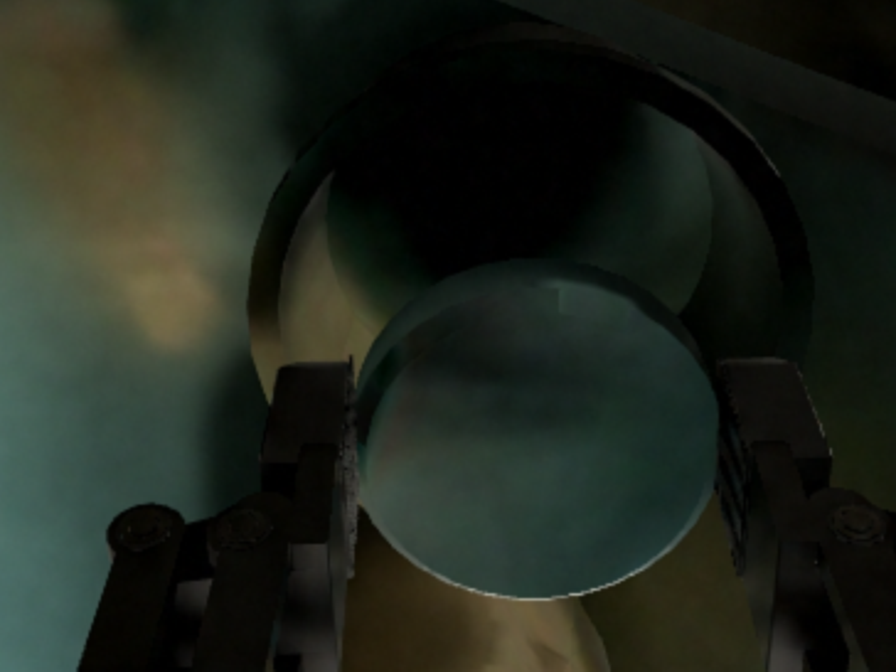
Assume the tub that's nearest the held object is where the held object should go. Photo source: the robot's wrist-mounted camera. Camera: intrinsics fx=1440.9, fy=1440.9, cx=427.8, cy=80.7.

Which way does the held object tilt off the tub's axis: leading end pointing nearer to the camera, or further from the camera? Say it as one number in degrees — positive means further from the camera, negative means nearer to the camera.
-2

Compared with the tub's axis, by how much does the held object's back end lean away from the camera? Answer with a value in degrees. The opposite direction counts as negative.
2

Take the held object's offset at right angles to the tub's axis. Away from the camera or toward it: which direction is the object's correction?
Toward the camera.

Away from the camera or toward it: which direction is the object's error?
Away from the camera.

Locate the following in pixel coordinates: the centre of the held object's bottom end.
x=531, y=407

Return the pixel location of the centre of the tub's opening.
x=530, y=318

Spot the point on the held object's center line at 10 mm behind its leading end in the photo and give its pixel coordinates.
x=536, y=456

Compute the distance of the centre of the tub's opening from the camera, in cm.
18.6 cm

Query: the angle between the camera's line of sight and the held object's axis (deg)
35

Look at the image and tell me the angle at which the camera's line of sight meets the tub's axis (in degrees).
29

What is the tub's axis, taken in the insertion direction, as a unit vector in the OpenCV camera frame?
[0.01, -0.34, 0.94]

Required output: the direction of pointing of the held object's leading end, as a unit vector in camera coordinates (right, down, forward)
[0.01, -0.37, 0.93]

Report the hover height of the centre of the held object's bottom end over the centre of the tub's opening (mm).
8.2

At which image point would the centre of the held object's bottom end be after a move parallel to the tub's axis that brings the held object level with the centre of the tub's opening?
x=527, y=371
